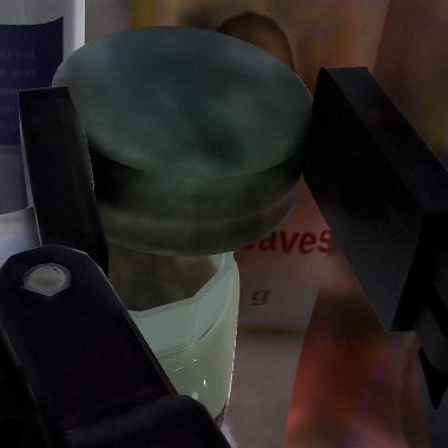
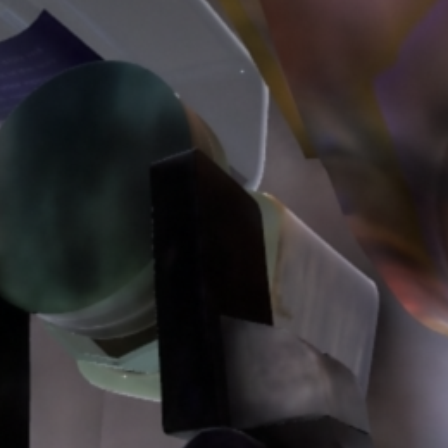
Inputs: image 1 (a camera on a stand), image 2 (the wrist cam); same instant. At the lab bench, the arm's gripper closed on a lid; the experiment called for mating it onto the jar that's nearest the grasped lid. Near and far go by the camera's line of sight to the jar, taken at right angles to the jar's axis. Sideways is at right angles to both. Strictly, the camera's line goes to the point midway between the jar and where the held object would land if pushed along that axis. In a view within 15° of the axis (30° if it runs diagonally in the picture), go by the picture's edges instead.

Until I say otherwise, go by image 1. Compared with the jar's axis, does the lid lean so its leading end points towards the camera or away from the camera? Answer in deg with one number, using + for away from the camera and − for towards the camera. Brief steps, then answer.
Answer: If it were straight, the lid would be seen about 49° from end-on
It's seen about 52° from end-on
Its back end leans 52 - 49 = 3° away from the camera, so its leading end points towards the camera
Answer: -3
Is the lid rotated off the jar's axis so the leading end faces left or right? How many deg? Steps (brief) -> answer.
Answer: Leading end at (172, 167)
10 mm back along its center line: (179, 120)
If it were straight, that would be at (177, 122)
The difference has a component of 1.4 px right
At about 5.98 px/mm, that's 1.4 / 5.98 = 0.2 mm
Its back end leans asin(0.2 / 10) = 1° that way, so its leading end points left
Answer: 1° left
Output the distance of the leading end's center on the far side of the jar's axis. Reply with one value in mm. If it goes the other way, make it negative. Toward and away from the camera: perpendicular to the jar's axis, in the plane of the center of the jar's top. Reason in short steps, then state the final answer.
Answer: Image 1: leading end at (172, 167), jar at (127, 231)
Image 2: leading end at (118, 214), jar at (114, 264)
Let g be the gap along the axis, d the offset away from image 1's camera, and s the offset to the right in image 1
s ≈ 6.9 mm
In image 1 it looks 11.7 mm out along the axis: 0.7 g + 0.71 d - 0.02 s = 11.7
In image 2 it looks -8.5 mm across the axis (down is positive): -0.94 d - 0.34 s = -8.5
Solving: g = 10.3 mm, d = 6.5 mm
Answer: 6.5
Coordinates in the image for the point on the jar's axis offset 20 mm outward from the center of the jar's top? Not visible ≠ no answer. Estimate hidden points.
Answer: (133, 144)
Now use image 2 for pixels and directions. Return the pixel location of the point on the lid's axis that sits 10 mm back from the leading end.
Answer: (87, 194)
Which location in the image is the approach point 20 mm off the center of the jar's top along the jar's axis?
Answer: (50, 237)
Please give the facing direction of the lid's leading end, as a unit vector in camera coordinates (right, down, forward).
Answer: [0.49, 0.30, 0.82]
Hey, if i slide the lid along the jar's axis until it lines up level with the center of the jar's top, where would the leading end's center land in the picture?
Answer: (148, 230)
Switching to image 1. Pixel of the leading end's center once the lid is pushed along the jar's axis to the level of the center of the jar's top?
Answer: (167, 209)
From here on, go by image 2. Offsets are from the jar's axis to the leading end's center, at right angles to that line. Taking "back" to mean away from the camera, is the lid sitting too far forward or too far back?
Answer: too far forward
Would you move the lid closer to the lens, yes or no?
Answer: No
